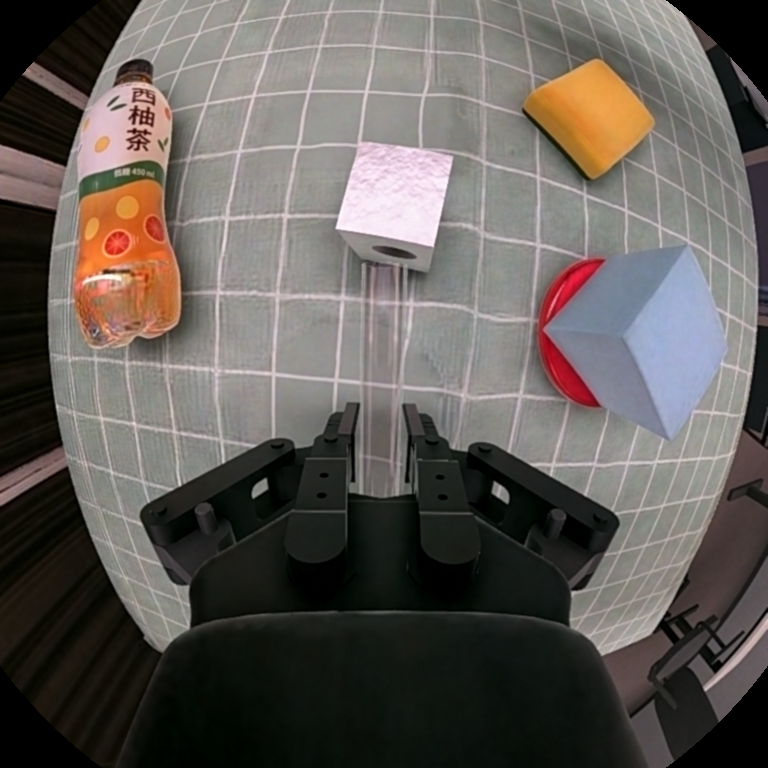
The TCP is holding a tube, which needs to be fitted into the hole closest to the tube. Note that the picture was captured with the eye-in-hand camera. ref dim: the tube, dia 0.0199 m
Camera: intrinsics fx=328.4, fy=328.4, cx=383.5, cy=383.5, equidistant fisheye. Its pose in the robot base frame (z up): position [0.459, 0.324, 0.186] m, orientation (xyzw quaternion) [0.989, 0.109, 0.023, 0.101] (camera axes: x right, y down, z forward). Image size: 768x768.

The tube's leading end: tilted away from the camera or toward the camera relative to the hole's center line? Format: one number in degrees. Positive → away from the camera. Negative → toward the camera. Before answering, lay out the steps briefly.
If it were straight, the tube would be seen about 81° from end-on
It's seen about 82° from end-on
Its tail end leans 82 - 81 = 1° away from the camera, so its leading end points toward the camera
So: -1
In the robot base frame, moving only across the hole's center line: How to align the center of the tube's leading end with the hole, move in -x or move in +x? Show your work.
Move right ≈ 2.9 mm, along [1.00, 0.00, 0.00]
Move away from the camera ≈ 2.1 mm, along [0.00, 0.00, -1.00]
x: 2.9 × 1.0 + 2.1 × 0.0 = 2.9 mm
So: +x
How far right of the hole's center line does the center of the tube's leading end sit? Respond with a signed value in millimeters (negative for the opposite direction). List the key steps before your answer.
Leading end at (384, 264), hole at (394, 252)
Gap along the axis ≈ 6.7 mm
Pushed straight in, it lands at (388, 250)
Its miss has a component of 6.5 px left
Scale that way ≈ 2.24 px/mm
Offset = 6.5 / 2.24 = 2.9 mm
So: -2.9
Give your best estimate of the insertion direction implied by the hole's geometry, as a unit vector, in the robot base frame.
[0.00, 1.00, 0.00]
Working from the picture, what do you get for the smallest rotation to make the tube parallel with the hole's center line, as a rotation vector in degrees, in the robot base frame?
[-1, 0, -11]
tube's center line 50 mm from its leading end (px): (381, 375)
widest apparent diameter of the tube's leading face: 45 px
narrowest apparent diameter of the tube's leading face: 6 px
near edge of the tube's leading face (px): (385, 261)
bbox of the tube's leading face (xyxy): [362, 261, 407, 267]
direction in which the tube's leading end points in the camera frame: [0.03, -0.98, -0.22]
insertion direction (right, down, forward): [0.22, -0.96, -0.19]
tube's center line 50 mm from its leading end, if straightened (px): (360, 373)
